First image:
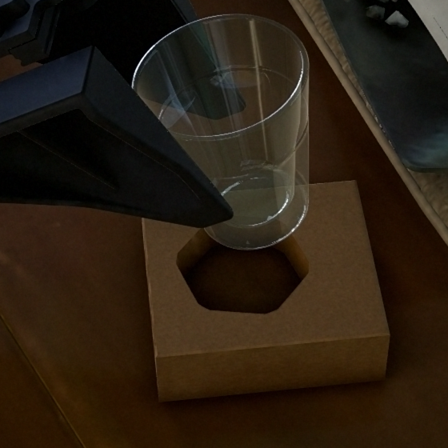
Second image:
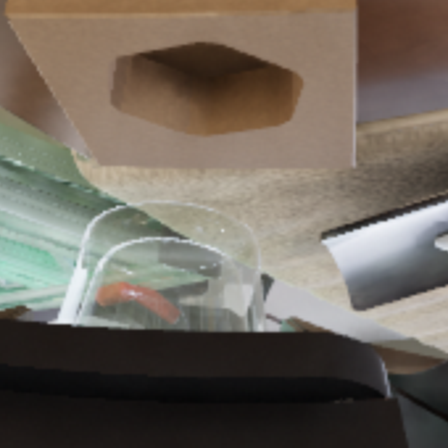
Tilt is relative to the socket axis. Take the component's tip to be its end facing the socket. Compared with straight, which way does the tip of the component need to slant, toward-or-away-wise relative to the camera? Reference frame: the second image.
Toward the camera

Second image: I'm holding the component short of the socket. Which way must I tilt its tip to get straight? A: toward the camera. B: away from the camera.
A

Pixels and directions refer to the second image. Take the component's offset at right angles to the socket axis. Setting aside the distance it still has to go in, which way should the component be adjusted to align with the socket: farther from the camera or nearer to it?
Nearer

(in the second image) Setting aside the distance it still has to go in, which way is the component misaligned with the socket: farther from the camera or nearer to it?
Farther

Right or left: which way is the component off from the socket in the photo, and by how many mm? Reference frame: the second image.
Left, 3.5 mm

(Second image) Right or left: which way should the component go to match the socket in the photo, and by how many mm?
Right, 3.5 mm
